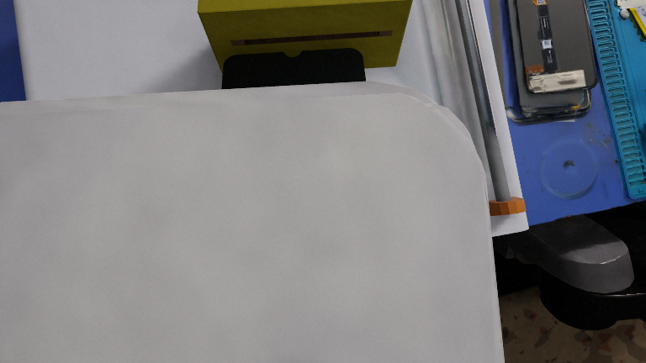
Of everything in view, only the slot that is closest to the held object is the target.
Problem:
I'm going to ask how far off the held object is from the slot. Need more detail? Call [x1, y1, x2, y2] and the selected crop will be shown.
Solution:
[130, 0, 430, 300]
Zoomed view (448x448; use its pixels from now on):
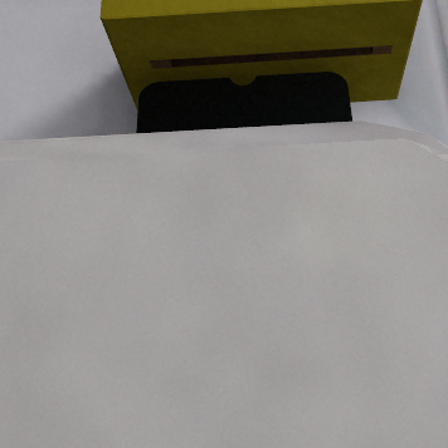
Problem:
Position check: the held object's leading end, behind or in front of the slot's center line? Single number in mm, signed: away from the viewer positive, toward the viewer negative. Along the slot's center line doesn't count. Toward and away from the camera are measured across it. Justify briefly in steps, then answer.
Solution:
Leading end at (243, 78), slot at (271, 57)
Gap along the axis ≈ 12.6 mm
Pushed straight in, it lands at (241, 51)
Its miss has a component of 7.5 px toward the viewer
Scale that way ≈ 2.07 px/mm
Offset = 7.5 / 2.07 = 3.6 mm
Answer: -3.6
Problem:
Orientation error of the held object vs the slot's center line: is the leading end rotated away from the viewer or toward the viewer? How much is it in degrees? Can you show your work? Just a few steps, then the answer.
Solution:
Leading end at (243, 78)
20 mm back along its center line: (244, 123)
If it were straight, that would be at (245, 123)
The difference has a component of 0.7 px toward the viewer
At about 1.9 px/mm, that's 0.7 / 1.9 = 0.4 mm
Its back end leans asin(0.4 / 20) = 1° that way, so its leading end points away from the viewer
Answer: 1 degree away
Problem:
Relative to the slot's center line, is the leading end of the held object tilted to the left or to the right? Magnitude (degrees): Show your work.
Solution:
Leading end at (243, 78)
20 mm back along its center line: (244, 123)
If it were straight, that would be at (245, 123)
The difference has a component of 0.9 px to the left
At about 2.95 px/mm, that's 0.9 / 2.95 = 0.3 mm
Its back end leans asin(0.3 / 20) = 1° that way, so its leading end points to the right
Answer: 1 degree right
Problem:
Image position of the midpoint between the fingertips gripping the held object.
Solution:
(253, 381)
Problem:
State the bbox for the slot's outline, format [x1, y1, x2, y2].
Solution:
[169, 47, 372, 66]
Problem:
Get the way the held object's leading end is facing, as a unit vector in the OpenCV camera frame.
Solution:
[-0.06, -0.91, 0.41]
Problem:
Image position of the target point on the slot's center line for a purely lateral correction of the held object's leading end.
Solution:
(274, 83)
